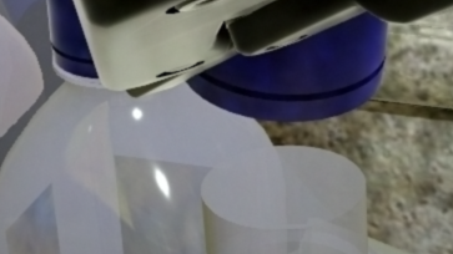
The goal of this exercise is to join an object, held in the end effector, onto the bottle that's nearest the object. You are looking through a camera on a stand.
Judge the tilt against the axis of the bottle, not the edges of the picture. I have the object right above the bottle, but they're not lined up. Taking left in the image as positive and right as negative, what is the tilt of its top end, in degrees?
-5.7°

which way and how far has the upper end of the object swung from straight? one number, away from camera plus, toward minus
-6.4°

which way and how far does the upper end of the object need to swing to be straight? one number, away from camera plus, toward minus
+6.4°
